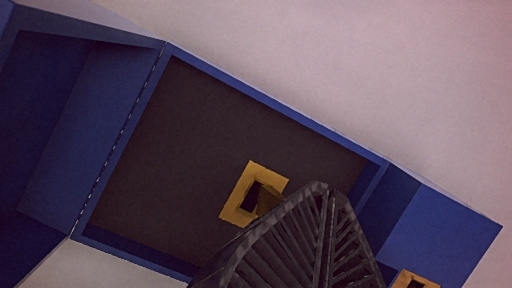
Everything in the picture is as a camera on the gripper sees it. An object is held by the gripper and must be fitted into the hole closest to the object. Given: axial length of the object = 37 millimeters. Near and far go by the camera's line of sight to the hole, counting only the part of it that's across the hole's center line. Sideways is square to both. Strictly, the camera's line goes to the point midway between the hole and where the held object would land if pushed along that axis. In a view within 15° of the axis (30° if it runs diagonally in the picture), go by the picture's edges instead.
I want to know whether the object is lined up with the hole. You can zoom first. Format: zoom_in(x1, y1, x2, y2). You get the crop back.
zoom_in(220, 140, 320, 240)
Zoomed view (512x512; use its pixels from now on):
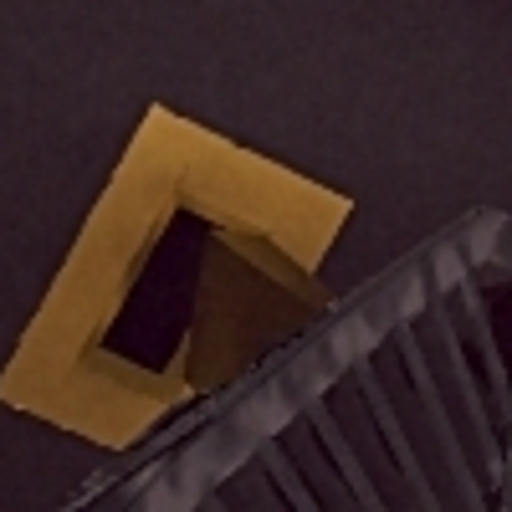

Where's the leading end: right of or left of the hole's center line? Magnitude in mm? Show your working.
Leading end at (223, 306), hole at (173, 299)
Gap along the axis ≈ 4.9 mm
Pushed straight in, it lands at (211, 281)
Its miss has a component of 41.8 px right
Scale that way ≈ 13.19 px/mm
Offset = 41.8 / 13.19 = 3.2 mm
Final answer: Right, 3.2 mm

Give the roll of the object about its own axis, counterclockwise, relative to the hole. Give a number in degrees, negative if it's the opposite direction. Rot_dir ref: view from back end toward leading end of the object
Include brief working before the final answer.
Across its leading end, its midline runs from (210, 381) to (235, 231)
Matched to the hole, that would run from (188, 375) to (257, 237)
So it's rolled about 18° counterclockwise
Final answer: 18

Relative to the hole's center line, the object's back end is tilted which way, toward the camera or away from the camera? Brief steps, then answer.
Leading end at (223, 306)
10 mm back along its center line: (261, 342)
If it were straight, that would be at (249, 362)
The difference has a component of 12.2 px toward the camera
At about 12.99 px/mm, that's 12.2 / 12.99 = 0.9 mm
Its back end leans asin(0.9 / 10) = 5° that way, so its leading end points away from the camera
Final answer: Toward

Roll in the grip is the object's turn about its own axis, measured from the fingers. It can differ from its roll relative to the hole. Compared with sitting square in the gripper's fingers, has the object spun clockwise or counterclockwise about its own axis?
Counterclockwise

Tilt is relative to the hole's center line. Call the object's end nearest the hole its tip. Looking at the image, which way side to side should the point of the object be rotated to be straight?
Right

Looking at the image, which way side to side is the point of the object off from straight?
Left

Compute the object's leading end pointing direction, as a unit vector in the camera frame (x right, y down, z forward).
[-0.25, -0.13, 0.96]

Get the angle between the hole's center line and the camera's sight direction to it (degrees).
25 deg

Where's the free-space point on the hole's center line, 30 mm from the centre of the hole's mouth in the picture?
(251, 482)

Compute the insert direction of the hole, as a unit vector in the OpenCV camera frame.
[-0.17, -0.27, 0.95]

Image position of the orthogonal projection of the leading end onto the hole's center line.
(183, 324)

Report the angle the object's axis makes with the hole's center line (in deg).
9 deg
